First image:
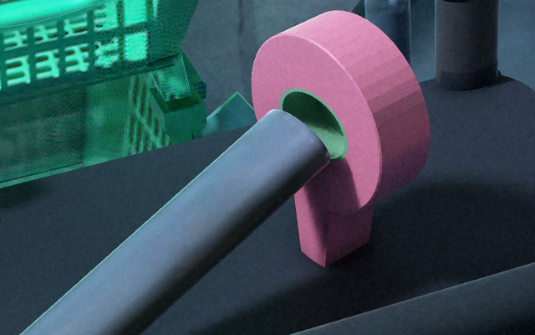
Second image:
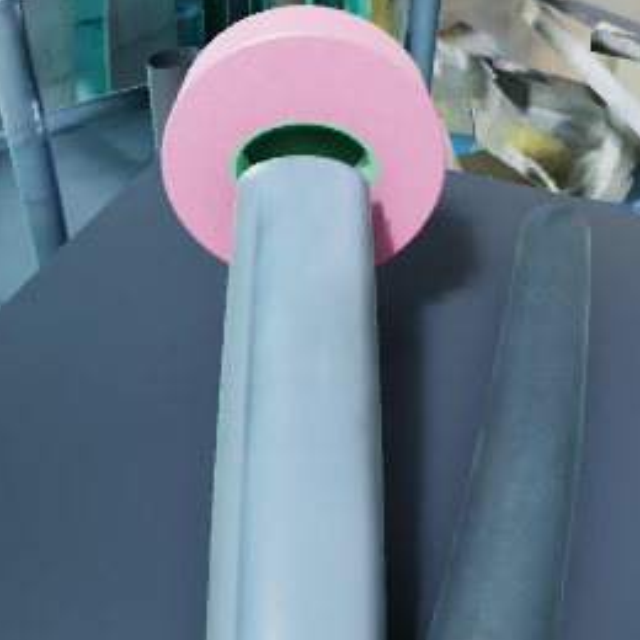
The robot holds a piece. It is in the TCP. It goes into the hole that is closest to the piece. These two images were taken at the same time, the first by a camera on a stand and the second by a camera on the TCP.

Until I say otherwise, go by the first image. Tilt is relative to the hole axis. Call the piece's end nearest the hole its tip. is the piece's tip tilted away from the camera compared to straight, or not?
no
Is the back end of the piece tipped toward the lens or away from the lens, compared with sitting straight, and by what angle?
Away from the lens, 12°
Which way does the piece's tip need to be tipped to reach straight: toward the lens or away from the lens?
Away from the lens, by 12°.
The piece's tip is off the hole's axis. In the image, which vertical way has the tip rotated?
Up
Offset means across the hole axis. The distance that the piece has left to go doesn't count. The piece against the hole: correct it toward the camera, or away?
toward the camera
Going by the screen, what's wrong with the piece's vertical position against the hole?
It's low
